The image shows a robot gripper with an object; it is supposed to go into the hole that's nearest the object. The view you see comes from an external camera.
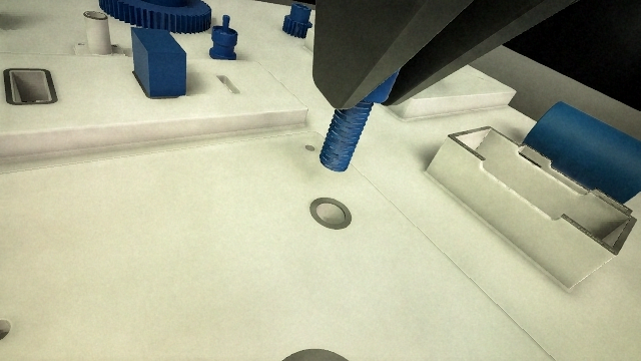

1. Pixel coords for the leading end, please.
[333, 162]
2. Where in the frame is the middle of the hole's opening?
[331, 212]
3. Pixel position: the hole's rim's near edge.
[327, 222]
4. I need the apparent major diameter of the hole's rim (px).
30 px
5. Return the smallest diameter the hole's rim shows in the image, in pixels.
20 px
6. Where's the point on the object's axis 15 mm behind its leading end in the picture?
[352, 111]
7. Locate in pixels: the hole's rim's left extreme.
[316, 206]
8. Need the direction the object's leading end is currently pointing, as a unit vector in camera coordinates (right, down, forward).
[-0.28, 0.77, 0.58]
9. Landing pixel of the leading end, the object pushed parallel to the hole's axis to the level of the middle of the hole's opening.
[317, 203]
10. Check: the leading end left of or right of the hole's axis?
left
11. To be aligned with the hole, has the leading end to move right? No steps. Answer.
yes
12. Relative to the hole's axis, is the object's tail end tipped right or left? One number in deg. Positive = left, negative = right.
+1
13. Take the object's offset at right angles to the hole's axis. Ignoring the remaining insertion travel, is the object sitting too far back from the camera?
Yes.
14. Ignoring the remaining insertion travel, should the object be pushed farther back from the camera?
No.
